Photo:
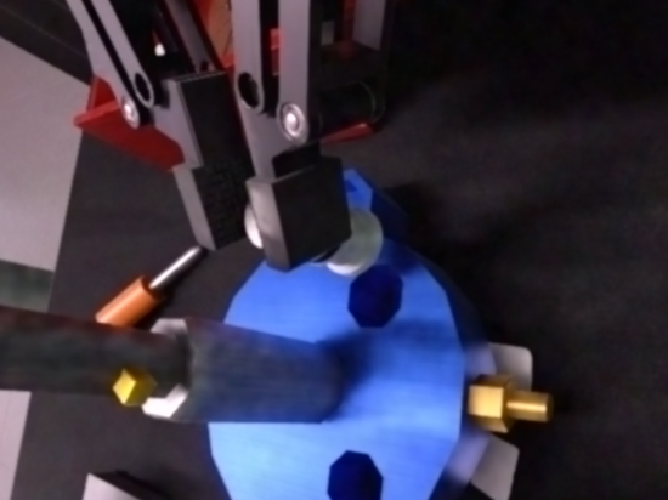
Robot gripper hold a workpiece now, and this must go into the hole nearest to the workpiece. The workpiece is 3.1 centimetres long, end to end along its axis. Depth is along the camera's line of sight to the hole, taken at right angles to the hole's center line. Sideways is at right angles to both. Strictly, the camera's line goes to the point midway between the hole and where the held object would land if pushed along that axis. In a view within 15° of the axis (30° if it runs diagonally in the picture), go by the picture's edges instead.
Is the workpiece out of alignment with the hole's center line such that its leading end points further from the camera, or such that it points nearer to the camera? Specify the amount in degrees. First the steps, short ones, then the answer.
If it were straight, the workpiece would be seen about 40° from end-on
It's seen about 41° from end-on
Its back end leans 41 - 40 = 1° further from the camera, so its leading end points nearer to the camera
=> nearer, 1 deg

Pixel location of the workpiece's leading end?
[358, 244]

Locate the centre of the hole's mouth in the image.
[374, 296]

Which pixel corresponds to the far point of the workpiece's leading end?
[335, 234]

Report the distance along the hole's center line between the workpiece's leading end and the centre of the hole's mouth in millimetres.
13.0 mm

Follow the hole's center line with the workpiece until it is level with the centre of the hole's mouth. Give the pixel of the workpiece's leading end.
[383, 257]
